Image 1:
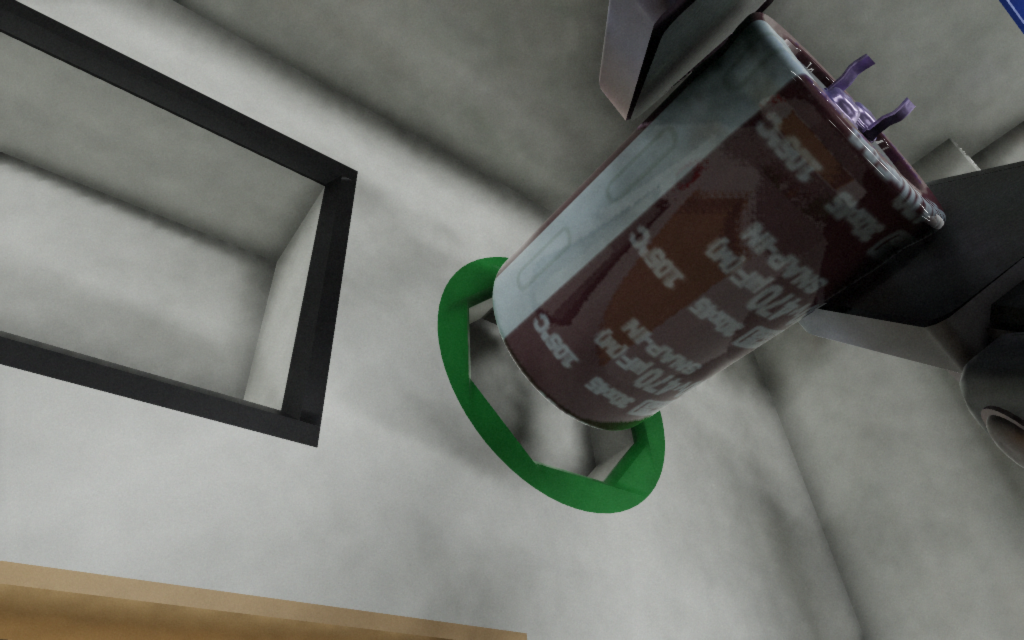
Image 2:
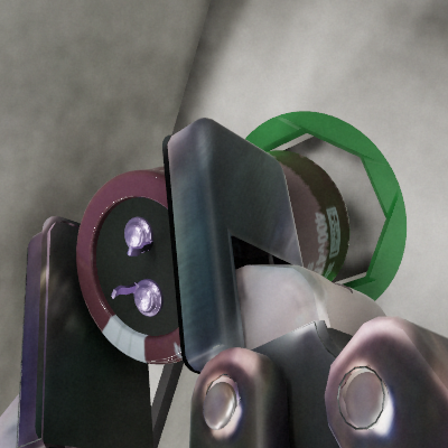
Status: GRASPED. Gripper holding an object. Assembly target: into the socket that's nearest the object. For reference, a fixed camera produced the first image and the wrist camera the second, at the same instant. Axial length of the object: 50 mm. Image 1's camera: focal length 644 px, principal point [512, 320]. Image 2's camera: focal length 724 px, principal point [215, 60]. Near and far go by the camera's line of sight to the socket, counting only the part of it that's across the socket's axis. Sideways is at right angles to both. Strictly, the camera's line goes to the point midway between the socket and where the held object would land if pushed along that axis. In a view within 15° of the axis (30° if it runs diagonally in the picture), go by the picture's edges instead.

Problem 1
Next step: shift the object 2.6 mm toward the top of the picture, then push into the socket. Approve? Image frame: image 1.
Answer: Not yet. That move goes the wrong way. Move the object 2.6 mm toward the bottom of the picture. Then push it straight in.
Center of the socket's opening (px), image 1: [560, 372]
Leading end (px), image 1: [570, 342]
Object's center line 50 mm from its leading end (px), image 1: [887, 84]
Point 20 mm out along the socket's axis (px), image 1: [656, 297]
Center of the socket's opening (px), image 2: [307, 213]
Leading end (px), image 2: [286, 222]
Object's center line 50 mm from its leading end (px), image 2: [123, 272]
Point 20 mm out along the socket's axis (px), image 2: [257, 230]
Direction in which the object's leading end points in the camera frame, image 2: [0.58, 0.03, 0.81]
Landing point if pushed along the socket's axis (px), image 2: [297, 218]
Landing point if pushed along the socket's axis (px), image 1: [549, 359]
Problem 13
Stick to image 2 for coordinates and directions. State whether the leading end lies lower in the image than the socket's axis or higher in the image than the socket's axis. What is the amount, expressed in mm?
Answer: Lower, 0.3 mm
